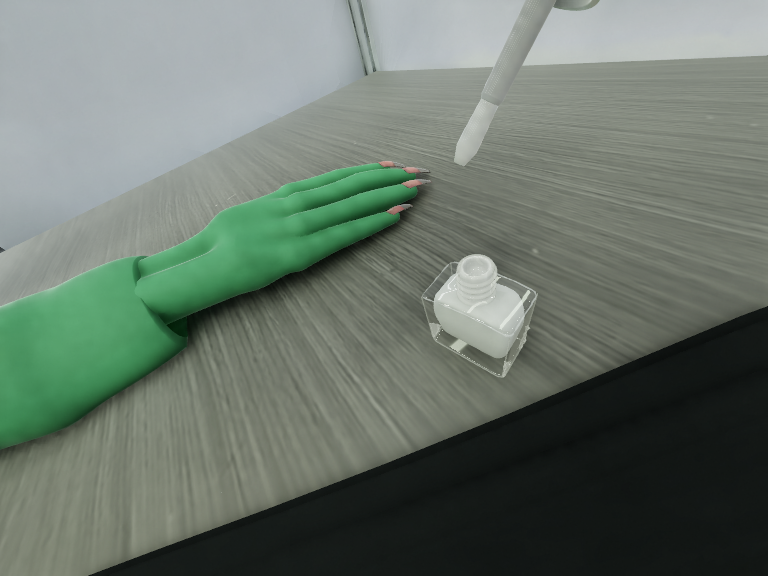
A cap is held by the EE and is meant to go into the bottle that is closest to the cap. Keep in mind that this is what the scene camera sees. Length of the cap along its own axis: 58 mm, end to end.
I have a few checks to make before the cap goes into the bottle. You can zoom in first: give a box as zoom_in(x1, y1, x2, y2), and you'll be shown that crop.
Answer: zoom_in(150, 0, 610, 460)
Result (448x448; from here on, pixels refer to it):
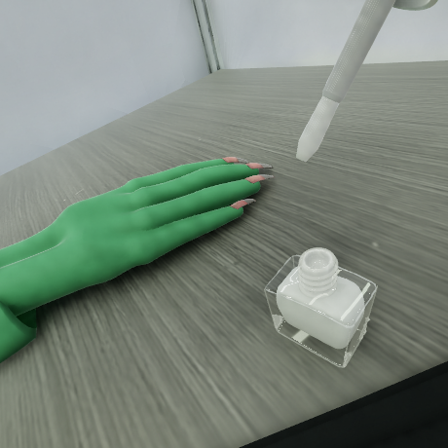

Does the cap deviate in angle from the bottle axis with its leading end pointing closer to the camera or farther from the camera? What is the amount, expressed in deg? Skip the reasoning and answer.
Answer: closer, 17°

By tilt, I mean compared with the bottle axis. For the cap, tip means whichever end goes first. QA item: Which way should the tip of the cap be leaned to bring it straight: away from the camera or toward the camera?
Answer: The tip should be leaned 17° away from the camera.

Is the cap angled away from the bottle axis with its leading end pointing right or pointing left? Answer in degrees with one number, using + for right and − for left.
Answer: -32

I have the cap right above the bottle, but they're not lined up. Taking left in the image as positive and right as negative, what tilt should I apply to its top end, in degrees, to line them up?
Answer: 32°

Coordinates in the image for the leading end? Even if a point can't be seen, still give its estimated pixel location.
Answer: [301, 159]

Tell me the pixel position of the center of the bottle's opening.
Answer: [317, 258]

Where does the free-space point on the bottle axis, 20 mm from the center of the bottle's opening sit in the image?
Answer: [316, 201]

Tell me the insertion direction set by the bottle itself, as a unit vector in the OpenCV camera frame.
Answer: [0.25, 0.64, 0.72]

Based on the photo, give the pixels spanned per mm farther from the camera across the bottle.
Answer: 2.4

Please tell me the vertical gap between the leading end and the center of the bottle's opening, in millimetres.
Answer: 31.3 mm

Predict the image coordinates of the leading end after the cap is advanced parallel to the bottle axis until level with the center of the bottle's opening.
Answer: [306, 260]

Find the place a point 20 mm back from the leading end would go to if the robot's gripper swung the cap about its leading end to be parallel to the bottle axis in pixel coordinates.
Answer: [294, 38]
